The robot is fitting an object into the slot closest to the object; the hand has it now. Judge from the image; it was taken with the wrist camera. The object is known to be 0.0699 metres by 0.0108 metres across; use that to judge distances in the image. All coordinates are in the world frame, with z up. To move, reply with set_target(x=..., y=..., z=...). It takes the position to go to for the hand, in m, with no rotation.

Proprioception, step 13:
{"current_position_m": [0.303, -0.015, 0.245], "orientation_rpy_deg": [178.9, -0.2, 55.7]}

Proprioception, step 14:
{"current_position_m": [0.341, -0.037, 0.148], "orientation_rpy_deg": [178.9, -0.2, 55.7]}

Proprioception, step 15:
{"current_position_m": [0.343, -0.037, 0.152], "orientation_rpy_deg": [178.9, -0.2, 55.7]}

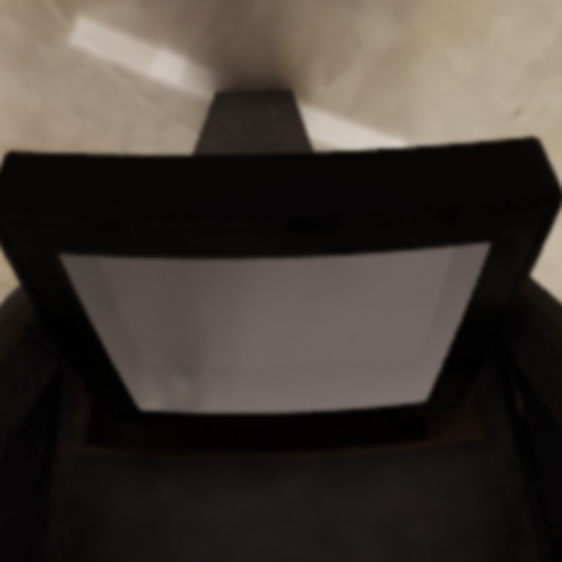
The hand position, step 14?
[0.341, -0.037, 0.148]
